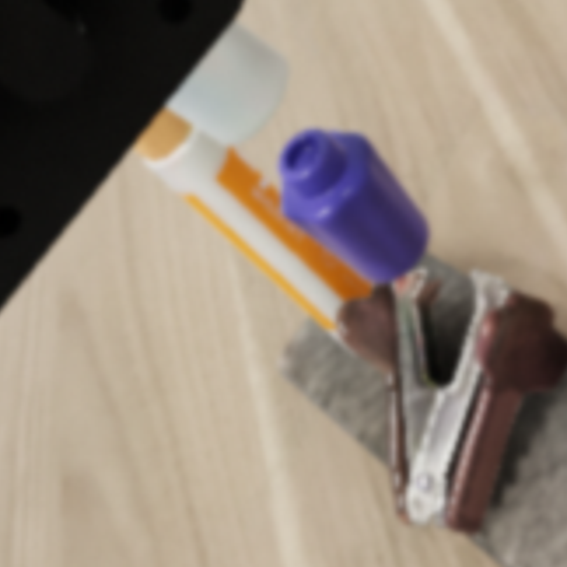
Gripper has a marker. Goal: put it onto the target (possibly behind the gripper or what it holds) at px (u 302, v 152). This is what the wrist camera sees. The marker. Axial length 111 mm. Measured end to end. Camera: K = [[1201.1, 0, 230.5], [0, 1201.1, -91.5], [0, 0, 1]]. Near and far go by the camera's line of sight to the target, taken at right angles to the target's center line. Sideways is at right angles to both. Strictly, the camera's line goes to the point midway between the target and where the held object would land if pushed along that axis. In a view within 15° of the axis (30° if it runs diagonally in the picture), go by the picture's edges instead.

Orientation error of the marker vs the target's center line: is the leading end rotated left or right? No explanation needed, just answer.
Right

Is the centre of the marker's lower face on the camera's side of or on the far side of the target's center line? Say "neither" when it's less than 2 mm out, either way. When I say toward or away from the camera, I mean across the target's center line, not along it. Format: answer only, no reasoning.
Camera's side

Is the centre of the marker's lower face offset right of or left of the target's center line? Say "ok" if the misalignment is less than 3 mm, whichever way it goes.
ok
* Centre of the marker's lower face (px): (252, 98)
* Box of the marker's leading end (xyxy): [215, 51, 290, 146]
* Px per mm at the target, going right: 5.9
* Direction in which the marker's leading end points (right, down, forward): [0.73, 0.56, 0.40]
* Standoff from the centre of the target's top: 17 mm
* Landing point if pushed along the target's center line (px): (311, 158)
